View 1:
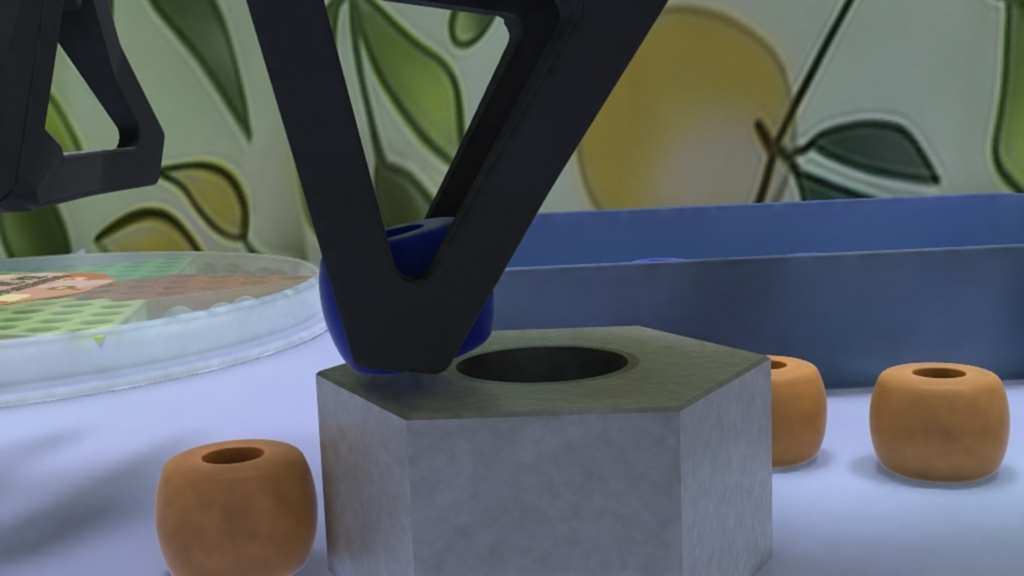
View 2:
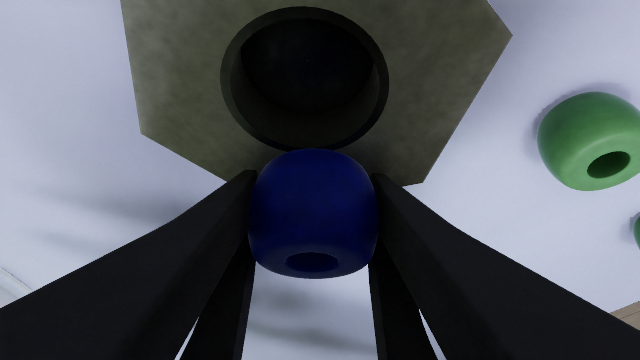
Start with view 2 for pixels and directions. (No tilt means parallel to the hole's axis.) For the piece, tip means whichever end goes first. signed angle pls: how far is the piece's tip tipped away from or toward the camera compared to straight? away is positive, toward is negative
-11°
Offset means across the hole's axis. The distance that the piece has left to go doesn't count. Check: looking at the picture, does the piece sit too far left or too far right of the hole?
Too far right
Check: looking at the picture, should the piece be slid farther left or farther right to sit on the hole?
Farther left
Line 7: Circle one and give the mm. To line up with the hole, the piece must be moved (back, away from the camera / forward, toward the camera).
Forward, toward the camera, 20.6 mm
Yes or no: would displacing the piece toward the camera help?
Yes
